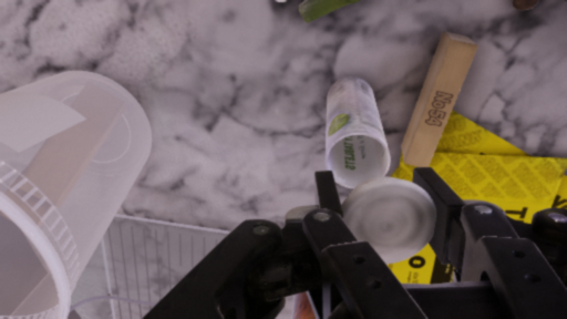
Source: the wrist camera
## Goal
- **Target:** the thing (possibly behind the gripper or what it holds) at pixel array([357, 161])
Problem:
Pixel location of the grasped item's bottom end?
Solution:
(380, 208)
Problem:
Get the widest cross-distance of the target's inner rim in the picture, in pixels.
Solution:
61 px
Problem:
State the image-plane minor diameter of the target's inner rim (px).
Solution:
52 px
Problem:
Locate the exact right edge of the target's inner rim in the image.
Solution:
(388, 157)
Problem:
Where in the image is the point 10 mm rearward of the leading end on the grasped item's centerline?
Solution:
(386, 224)
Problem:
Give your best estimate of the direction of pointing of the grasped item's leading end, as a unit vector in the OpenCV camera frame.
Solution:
[-0.01, -0.45, 0.89]
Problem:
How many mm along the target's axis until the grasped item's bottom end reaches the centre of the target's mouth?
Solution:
41.4 mm
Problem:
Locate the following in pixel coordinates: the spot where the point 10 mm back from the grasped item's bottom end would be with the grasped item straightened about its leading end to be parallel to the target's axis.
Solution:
(383, 225)
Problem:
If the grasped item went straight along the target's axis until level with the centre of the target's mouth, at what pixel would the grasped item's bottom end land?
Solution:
(371, 155)
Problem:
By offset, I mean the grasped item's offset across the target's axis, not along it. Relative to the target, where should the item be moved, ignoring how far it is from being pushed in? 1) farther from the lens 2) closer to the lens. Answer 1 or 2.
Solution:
1
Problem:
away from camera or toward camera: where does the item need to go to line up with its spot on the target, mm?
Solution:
away from camera, 2.4 mm
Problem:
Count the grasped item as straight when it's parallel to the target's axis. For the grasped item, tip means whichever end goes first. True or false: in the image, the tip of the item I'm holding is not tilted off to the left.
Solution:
False
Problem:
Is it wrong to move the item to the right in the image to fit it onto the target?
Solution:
Yes
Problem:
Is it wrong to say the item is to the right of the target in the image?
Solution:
No
